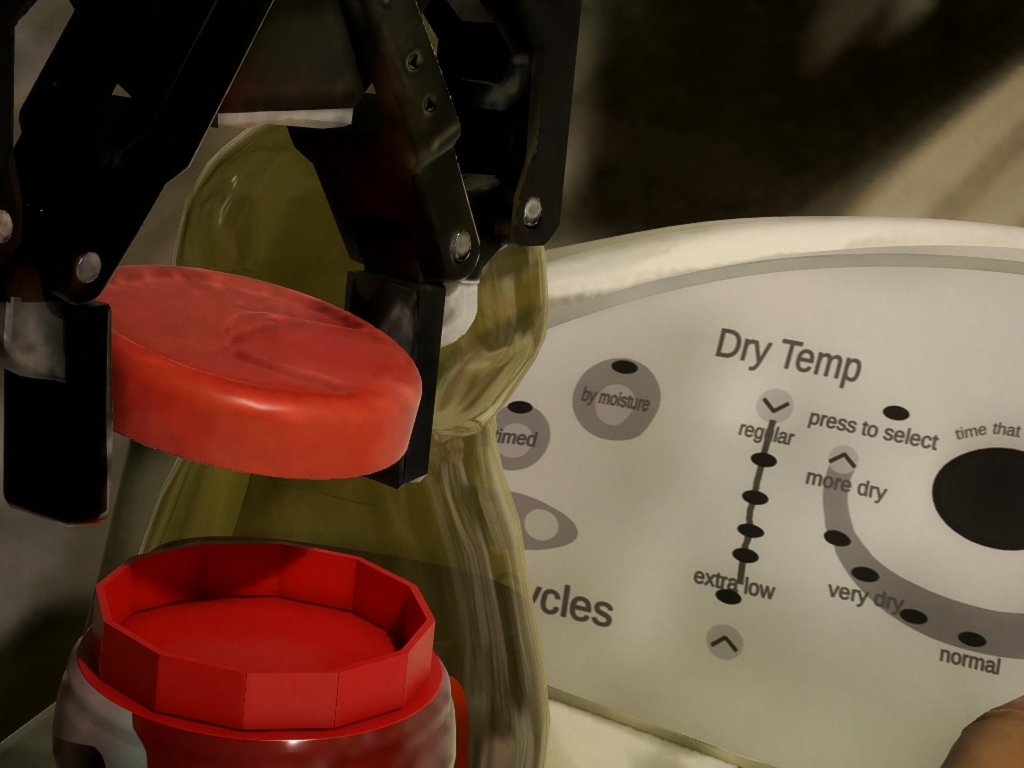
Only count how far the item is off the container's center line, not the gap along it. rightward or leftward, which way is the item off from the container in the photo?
leftward
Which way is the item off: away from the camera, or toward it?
away
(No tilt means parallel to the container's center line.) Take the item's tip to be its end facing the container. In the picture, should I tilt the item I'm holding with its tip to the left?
No
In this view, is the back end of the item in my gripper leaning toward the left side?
No
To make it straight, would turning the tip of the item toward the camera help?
Yes
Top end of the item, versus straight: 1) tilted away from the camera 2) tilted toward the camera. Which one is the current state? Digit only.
2
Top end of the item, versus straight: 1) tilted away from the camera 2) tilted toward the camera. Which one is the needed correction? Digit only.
1
